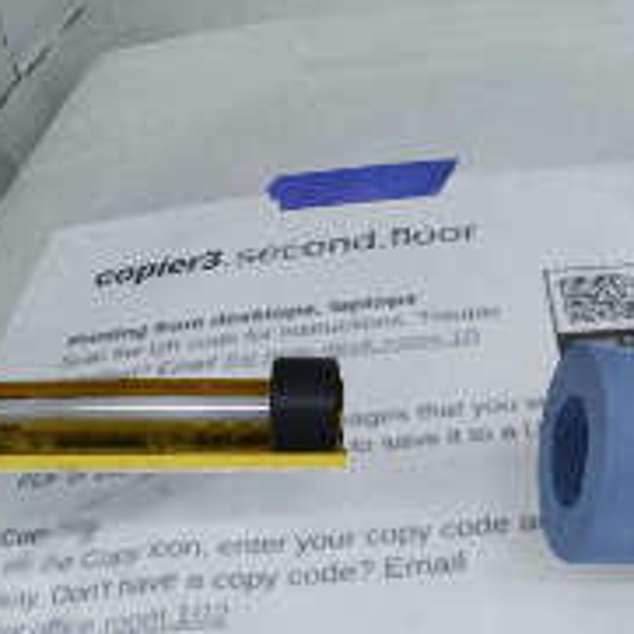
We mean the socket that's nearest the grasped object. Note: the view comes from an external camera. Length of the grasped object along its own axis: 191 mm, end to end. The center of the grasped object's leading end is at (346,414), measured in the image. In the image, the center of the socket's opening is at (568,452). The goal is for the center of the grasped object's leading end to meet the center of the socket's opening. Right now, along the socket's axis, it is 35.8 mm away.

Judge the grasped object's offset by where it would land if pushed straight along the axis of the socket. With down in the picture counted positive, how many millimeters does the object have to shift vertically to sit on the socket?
3.5 mm
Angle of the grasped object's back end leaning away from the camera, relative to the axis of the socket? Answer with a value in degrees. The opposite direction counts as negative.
+1
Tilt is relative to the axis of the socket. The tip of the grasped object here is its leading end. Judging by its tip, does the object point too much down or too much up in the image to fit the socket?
up
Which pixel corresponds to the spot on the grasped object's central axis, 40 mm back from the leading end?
(90,414)
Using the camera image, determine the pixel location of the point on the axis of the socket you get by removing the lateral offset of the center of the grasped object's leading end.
(345,437)
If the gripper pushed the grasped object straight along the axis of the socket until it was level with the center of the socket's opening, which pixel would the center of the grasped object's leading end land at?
(568,430)
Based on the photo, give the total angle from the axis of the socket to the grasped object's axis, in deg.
3°
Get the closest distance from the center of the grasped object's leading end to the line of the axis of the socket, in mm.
3.7 mm
